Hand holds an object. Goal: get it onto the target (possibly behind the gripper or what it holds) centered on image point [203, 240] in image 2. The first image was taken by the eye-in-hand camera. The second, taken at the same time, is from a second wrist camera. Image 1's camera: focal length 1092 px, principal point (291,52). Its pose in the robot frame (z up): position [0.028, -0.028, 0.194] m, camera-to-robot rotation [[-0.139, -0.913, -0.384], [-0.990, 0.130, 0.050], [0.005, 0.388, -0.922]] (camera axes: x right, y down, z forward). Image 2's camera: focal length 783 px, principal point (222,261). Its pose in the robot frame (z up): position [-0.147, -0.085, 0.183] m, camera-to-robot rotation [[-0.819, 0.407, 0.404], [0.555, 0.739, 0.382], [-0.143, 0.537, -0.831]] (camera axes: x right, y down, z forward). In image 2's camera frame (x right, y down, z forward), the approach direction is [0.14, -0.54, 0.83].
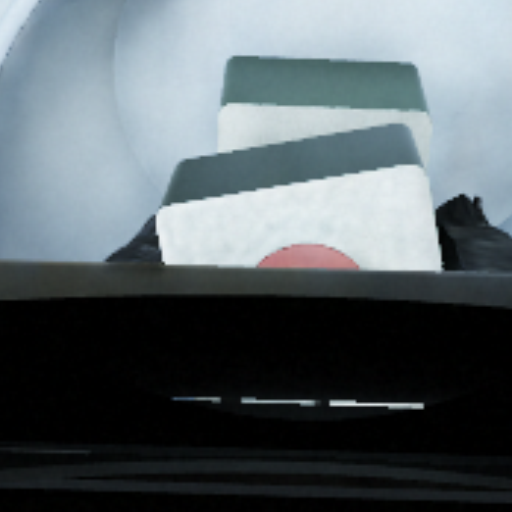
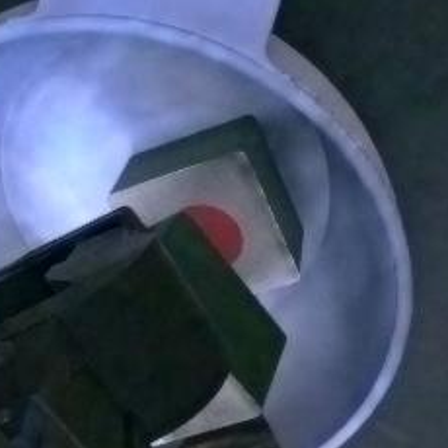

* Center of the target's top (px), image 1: (320,201)
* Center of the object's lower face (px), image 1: (310,246)
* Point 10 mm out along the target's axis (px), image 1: (322,231)
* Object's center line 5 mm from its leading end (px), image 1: (310,259)
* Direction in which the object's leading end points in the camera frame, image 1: [0.01, -0.21, 0.98]
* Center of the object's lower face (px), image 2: (178,302)
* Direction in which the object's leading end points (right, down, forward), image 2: [0.30, -0.60, 0.75]
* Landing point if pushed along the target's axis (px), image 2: (194,252)
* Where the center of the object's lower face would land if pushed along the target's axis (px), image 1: (308,182)
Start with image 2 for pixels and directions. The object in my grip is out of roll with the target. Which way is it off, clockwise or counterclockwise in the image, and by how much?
Counterclockwise, by 13°.
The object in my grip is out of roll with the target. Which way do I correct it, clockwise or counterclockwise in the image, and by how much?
Clockwise, by 13°.
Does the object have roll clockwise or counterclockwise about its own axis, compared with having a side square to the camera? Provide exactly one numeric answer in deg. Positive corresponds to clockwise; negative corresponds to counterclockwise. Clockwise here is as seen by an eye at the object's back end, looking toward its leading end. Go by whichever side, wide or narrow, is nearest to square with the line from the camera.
30
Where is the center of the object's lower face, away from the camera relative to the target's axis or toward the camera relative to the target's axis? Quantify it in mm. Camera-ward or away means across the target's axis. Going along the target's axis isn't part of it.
Away, 4 mm
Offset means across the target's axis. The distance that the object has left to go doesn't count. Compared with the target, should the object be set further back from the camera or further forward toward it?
Further forward
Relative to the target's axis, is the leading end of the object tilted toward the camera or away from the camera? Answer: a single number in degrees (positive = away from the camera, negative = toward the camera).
-8
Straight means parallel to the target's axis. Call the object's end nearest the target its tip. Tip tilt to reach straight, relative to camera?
8° away from the camera.
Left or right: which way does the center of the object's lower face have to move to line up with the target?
Right
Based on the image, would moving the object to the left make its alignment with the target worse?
Yes
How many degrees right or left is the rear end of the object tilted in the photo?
7° left.
